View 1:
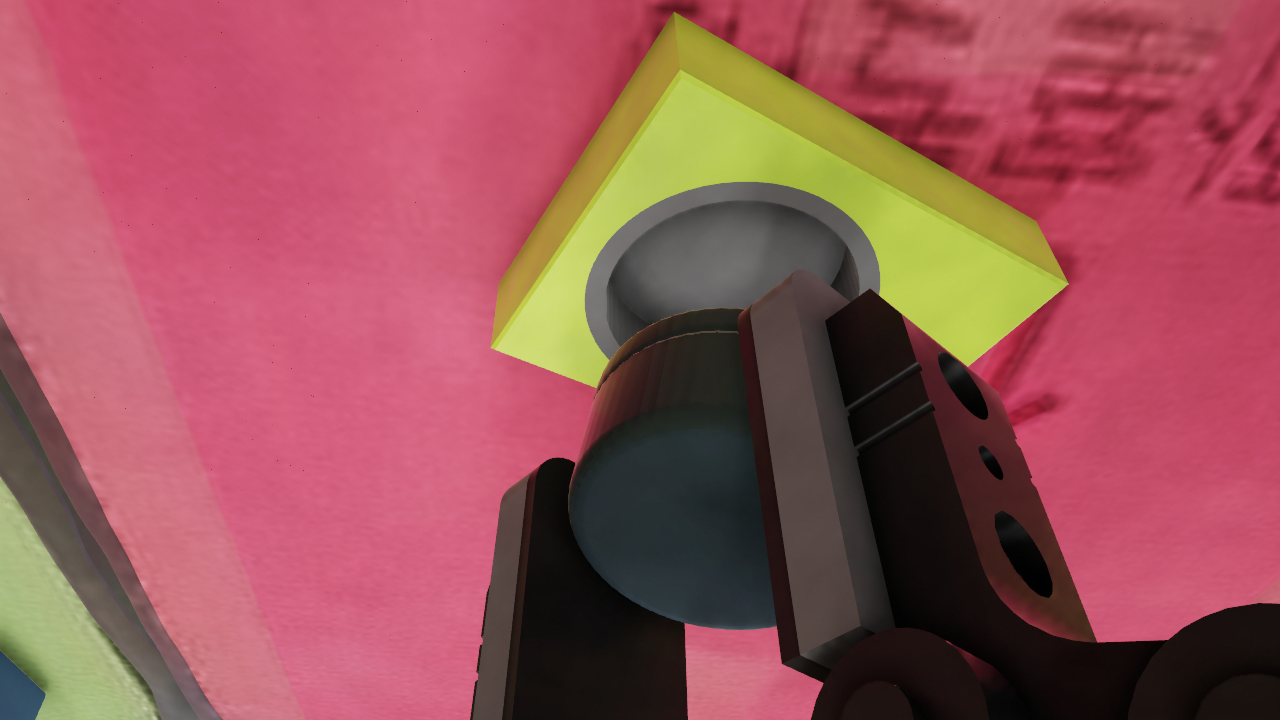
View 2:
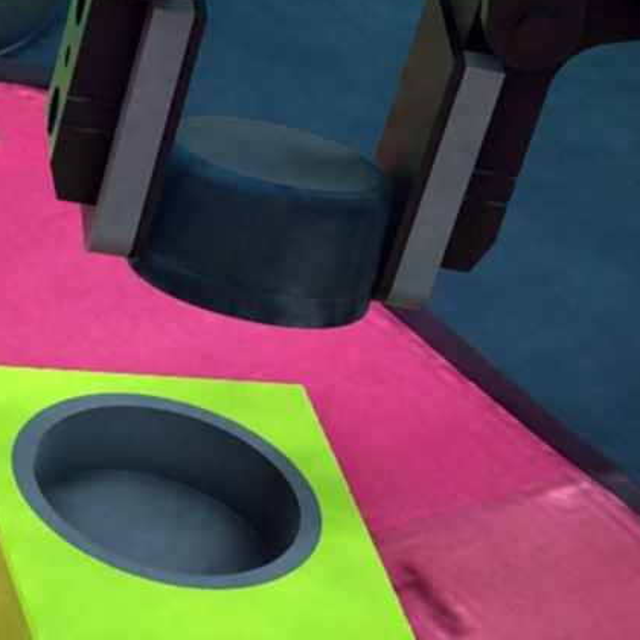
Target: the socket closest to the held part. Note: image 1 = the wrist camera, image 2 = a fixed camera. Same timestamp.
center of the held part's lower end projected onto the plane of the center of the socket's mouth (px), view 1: (713, 263)
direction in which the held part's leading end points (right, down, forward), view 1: [0.17, -0.58, 0.79]
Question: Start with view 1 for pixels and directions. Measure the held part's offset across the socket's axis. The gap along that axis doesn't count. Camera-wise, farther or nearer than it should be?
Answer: Nearer
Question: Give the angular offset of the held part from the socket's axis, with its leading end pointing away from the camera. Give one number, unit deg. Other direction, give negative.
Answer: 12
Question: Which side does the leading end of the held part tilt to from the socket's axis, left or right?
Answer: right
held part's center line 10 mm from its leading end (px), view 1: (723, 483)
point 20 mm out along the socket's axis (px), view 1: (746, 411)
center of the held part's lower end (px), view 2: (245, 284)
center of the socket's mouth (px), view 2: (167, 488)
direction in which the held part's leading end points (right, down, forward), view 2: [-0.22, 0.93, 0.30]
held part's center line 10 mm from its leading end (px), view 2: (263, 210)
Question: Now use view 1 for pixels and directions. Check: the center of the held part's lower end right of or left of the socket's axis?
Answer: left
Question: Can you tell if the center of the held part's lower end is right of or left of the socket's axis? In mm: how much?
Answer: 1.8 mm left
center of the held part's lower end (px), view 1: (732, 423)
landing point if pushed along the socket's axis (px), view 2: (190, 460)
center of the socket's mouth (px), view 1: (731, 303)
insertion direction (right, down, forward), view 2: [-0.25, 0.81, 0.53]
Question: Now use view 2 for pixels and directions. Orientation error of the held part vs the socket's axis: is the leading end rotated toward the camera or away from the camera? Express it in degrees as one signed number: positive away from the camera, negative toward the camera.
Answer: -14
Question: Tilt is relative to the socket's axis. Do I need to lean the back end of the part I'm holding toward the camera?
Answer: Yes.
